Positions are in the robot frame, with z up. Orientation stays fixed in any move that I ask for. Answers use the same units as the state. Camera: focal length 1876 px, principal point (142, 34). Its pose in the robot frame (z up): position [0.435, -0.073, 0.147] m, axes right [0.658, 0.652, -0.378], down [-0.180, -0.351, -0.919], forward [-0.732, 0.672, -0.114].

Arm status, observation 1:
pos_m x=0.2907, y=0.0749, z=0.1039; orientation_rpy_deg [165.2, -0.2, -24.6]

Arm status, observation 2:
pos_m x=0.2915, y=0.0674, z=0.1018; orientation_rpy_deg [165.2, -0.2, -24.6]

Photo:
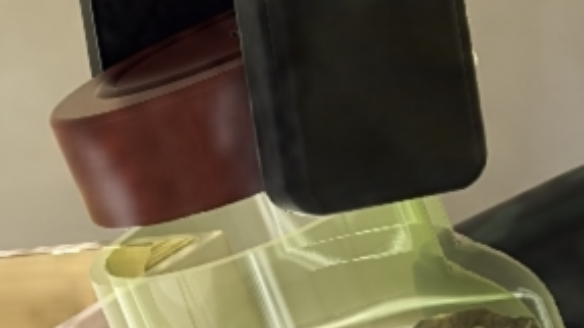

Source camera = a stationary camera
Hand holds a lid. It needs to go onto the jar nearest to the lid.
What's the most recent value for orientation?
[165.2, -0.2, -24.6]
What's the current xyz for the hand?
x=0.2915, y=0.0674, z=0.1018
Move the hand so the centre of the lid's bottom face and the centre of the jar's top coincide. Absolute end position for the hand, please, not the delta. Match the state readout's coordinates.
x=0.2891, y=0.0616, z=0.0964
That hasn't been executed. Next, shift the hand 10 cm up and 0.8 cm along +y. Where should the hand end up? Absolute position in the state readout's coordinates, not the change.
x=0.2915, y=0.0754, z=0.2018
